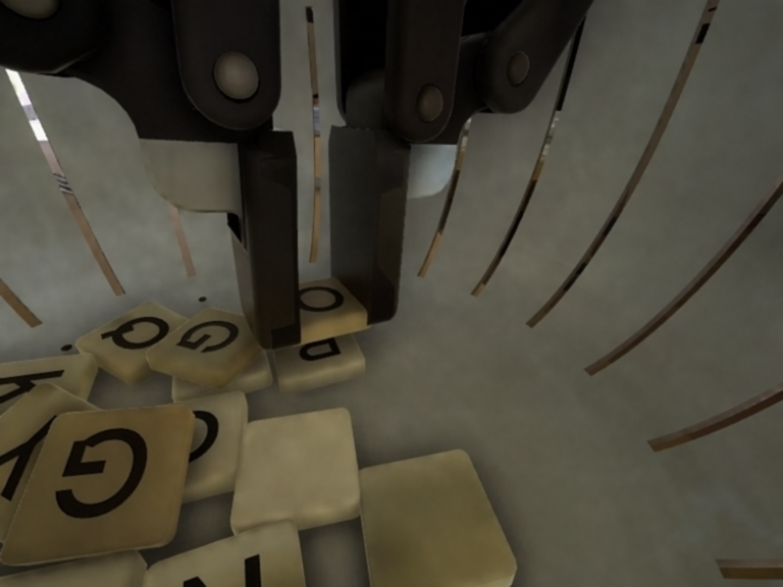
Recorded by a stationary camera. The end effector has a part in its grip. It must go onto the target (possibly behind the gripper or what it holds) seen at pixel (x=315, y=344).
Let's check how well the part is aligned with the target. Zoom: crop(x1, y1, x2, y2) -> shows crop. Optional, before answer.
crop(260, 280, 430, 450)
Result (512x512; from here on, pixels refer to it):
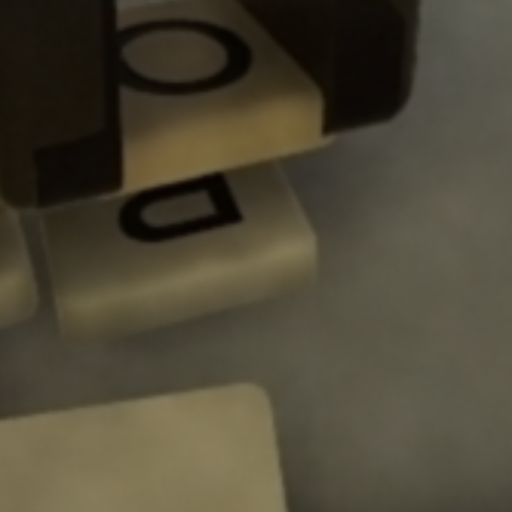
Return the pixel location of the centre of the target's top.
[166, 192]
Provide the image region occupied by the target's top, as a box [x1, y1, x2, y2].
[25, 103, 323, 307]
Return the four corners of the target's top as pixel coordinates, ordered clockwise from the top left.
[25, 149], [252, 103], [323, 241], [55, 307]
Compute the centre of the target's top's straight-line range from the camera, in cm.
8.7 cm
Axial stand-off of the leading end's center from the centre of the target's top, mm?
6.9 mm
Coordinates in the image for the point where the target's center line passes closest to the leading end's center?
[158, 119]
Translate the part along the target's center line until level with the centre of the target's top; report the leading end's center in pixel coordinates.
[180, 182]
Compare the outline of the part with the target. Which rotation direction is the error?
Counterclockwise
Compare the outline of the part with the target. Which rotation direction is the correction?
Clockwise
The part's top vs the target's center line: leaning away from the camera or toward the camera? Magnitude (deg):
3 deg away
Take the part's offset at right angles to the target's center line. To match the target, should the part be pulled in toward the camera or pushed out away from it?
Pulled in
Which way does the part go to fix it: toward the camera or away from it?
Toward the camera, 1.1 mm.
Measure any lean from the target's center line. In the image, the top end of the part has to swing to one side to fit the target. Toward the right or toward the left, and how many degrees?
Toward the left, 4°
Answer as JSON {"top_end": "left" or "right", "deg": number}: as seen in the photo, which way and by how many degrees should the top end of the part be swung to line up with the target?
{"top_end": "left", "deg": 4}
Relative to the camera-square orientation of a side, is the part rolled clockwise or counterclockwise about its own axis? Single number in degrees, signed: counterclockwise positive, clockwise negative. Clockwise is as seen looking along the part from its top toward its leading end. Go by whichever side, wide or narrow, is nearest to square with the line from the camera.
20
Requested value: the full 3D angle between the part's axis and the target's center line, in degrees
5
